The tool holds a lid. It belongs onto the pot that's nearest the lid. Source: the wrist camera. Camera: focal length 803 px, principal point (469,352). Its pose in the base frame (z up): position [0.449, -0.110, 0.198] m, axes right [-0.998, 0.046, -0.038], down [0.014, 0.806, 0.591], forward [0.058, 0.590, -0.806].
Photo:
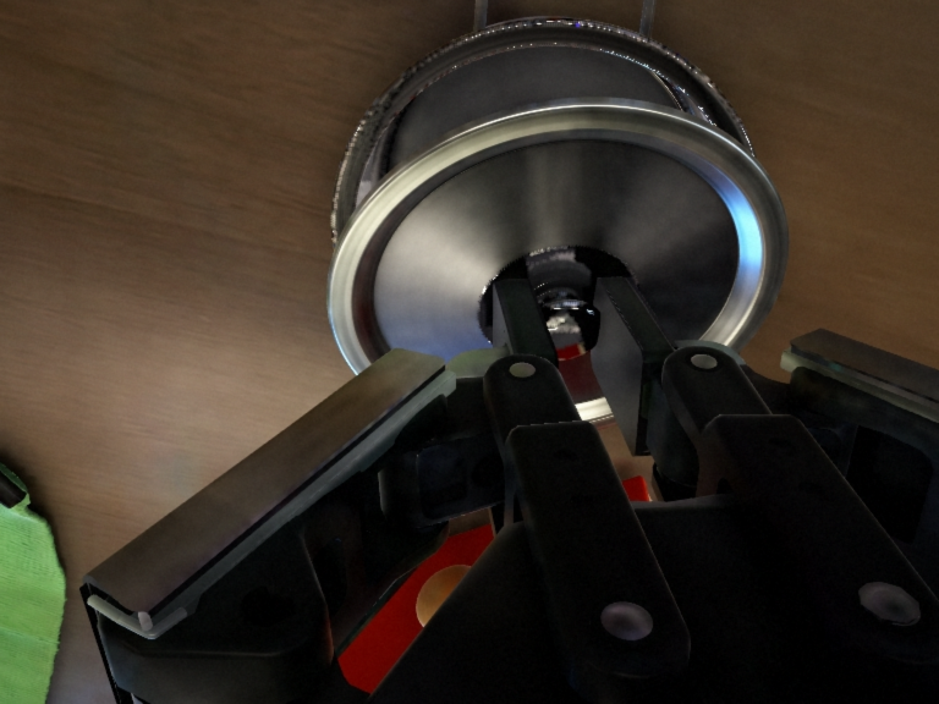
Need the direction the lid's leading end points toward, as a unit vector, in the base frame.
[0.11, -0.21, -0.97]
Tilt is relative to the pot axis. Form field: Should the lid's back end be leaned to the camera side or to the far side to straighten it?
The back end should be leaned 12.9° to the camera side.
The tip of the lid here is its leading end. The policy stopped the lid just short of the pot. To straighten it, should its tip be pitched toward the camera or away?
Its tip should be pitched away from the camera.
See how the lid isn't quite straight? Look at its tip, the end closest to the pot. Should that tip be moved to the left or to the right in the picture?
Right
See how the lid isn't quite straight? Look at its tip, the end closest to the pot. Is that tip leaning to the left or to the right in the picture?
Left
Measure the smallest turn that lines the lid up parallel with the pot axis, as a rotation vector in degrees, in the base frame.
[12, 6, 0]
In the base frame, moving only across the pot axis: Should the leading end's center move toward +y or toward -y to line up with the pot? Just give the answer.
-y
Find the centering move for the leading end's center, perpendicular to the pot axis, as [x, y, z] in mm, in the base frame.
[2.1, -3.9, 0.0]
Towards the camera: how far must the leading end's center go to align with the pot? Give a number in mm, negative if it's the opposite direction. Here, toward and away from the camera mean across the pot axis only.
4.1
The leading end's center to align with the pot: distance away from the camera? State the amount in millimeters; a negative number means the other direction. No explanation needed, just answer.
-4.1
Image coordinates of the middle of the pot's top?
(543,243)
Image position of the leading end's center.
(555,295)
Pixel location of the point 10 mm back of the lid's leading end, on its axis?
(562,328)
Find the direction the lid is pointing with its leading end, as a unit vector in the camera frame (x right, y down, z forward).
[-0.08, -0.74, 0.66]
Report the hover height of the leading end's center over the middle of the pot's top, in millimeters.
16.3 mm
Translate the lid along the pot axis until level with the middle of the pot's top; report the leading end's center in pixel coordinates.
(552,258)
